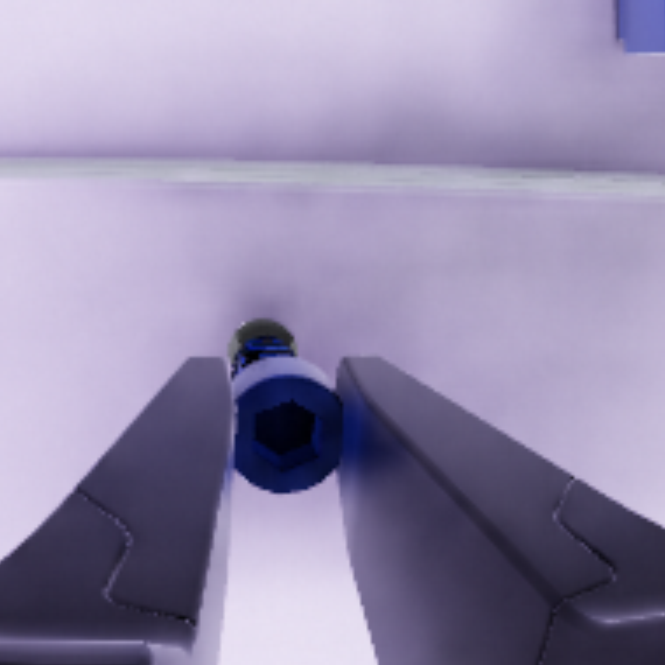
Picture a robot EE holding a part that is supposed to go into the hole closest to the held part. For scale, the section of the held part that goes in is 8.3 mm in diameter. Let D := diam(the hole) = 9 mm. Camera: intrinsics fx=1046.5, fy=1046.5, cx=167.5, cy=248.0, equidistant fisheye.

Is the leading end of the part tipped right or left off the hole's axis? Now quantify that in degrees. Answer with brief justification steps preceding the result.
Leading end at (264, 366)
20 mm back along its center line: (276, 412)
If it were straight, that would be at (259, 417)
The difference has a component of 16.9 px right
At about 9.23 px/mm, that's 16.9 / 9.23 = 1.8 mm
Its rear end leans asin(1.8 / 20) = 5° that way, so its leading end points left
Answer: 5 deg left
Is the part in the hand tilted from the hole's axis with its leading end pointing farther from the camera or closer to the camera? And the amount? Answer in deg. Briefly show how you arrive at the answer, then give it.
Leading end at (264, 366)
20 mm back along its center line: (276, 412)
If it were straight, that would be at (259, 417)
The difference has a component of 6.1 px closer to the camera
At about 8.72 px/mm, that's 6.1 / 8.72 = 0.7 mm
Its rear end leans asin(0.7 / 20) = 2° that way, so its leading end points farther from the camera
Answer: 2 deg farther
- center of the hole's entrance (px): (262, 352)
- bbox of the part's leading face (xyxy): [231, 334, 297, 397]
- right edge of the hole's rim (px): (296, 356)
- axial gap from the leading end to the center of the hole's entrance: 5.8 mm
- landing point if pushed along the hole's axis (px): (265, 354)
